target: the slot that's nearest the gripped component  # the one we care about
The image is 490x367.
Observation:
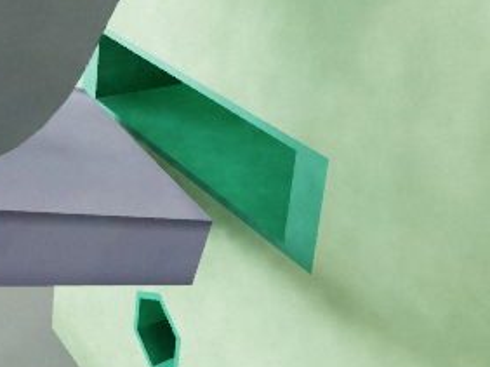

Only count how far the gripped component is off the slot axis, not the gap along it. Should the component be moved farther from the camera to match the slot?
No
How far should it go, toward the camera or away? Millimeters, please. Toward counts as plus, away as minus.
+4.3 mm
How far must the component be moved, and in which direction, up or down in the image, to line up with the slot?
6.0 mm up
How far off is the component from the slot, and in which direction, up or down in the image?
6.0 mm down
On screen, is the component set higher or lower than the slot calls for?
lower
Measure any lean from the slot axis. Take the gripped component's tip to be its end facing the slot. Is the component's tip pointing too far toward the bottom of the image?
Yes
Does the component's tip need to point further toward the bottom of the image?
No
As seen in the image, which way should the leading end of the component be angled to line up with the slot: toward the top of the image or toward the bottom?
top
